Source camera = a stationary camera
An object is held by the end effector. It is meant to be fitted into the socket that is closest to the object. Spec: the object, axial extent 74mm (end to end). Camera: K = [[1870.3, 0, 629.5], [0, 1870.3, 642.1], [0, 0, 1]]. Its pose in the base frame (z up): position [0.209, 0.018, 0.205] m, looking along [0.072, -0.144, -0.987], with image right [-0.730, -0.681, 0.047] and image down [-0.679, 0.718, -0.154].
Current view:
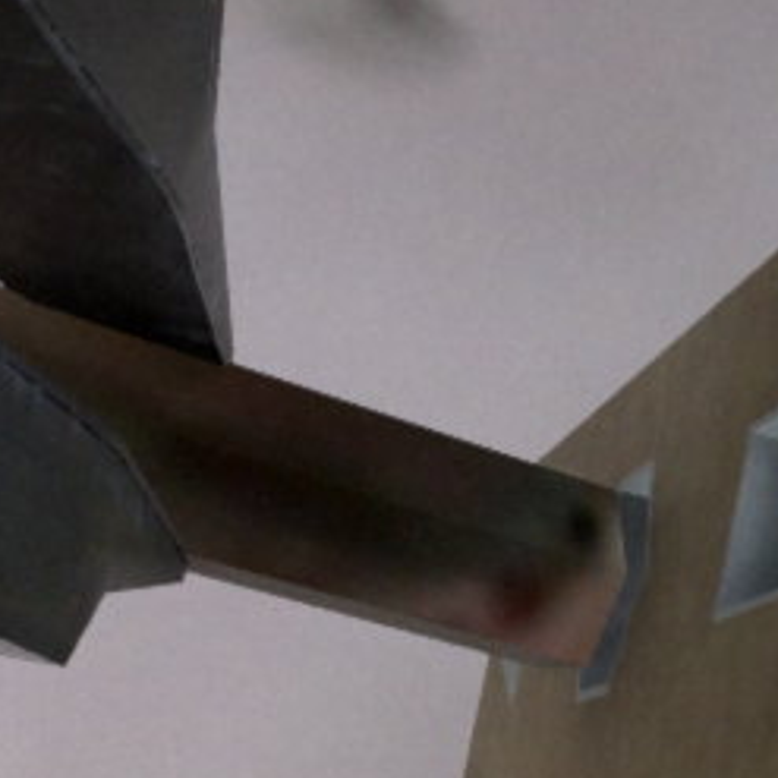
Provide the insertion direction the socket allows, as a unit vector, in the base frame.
[-0.83, -0.51, -0.23]
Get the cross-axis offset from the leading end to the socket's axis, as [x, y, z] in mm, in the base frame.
[0.2, -0.4, 0.0]
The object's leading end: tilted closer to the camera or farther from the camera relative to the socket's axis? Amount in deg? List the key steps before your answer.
If it were straight, the object would be seen about 78° from end-on
It's seen about 63° from end-on
Its tail end leans 78 - 63 = 15° closer to the camera, so its leading end points farther from the camera
Answer: 15° farther
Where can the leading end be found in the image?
[579, 581]
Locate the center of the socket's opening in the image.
[614, 583]
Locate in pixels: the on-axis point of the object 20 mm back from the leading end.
[336, 517]
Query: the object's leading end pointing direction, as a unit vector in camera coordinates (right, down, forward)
[0.85, 0.21, 0.49]
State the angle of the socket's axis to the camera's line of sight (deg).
77
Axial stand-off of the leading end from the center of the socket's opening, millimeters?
2.6 mm
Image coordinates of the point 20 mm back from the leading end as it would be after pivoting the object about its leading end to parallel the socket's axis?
[321, 515]
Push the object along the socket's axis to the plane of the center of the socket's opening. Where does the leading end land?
[612, 589]
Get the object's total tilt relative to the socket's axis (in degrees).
15
